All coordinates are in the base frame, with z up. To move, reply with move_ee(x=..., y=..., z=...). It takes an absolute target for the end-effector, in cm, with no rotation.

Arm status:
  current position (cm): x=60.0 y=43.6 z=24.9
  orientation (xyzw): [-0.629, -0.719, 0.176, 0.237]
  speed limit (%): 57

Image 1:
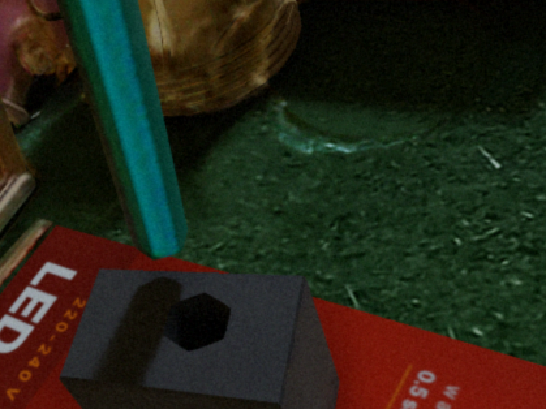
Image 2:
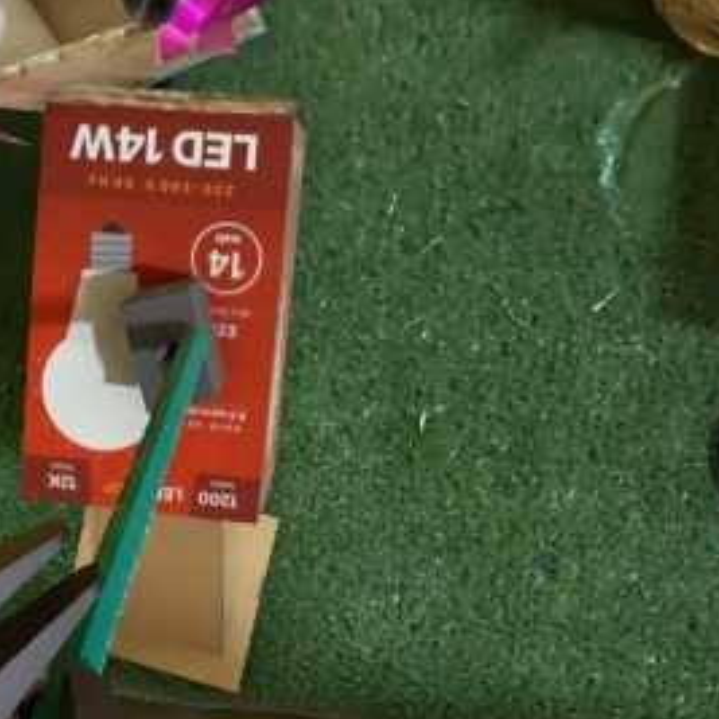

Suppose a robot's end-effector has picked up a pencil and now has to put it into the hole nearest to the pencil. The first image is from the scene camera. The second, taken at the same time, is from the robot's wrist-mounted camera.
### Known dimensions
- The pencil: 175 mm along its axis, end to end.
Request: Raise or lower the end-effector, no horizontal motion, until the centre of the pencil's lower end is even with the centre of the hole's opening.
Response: move_ee(x=60.0, y=43.6, z=24.2)
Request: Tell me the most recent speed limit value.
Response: 57%
